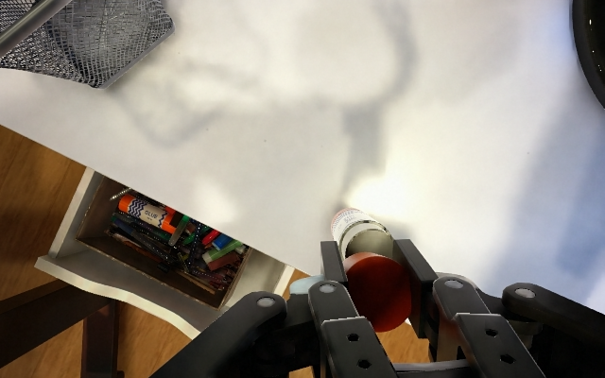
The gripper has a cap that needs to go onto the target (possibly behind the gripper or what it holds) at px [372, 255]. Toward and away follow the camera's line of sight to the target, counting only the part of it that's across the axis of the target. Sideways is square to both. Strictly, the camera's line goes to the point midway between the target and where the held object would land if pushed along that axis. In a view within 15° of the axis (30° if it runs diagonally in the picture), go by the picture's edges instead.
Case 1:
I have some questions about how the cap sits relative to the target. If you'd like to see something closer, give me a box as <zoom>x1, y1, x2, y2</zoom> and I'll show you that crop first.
<zoom>250, 160, 450, 360</zoom>
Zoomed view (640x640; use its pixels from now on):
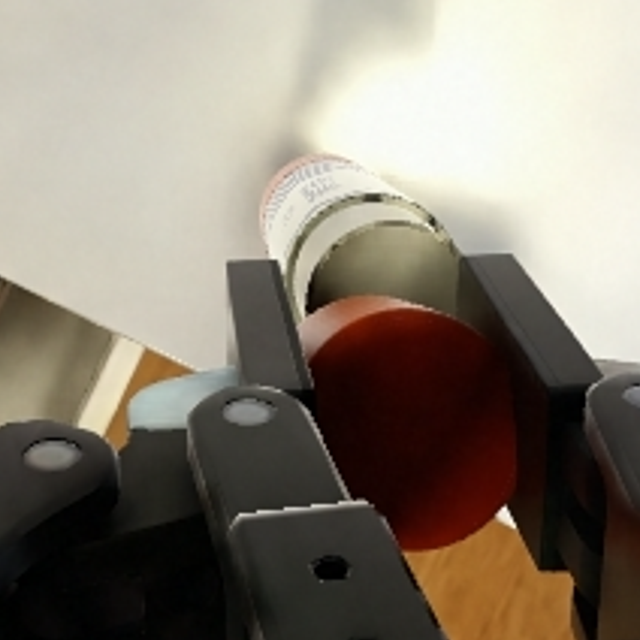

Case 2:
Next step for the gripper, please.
Tilt the cap's tail end 6° left and 5° away from the camera, pivoting on its leading end. Shift the cap 8.8 mm right and 7.3 mm toward the camera. Then push it straight on.
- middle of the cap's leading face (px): [371, 401]
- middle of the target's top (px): [392, 307]
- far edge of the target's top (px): [438, 382]
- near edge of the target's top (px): [346, 232]
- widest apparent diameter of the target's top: 177 px
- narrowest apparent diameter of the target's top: 172 px
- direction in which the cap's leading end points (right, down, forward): [-0.02, 0.11, 0.99]

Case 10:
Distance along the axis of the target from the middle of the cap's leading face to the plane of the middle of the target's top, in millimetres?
Hard to tell from nearly end-on: probably 0 to 15 mm. A look from the side would help.
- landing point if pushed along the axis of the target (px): [365, 387]
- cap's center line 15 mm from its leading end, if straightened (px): [389, 435]
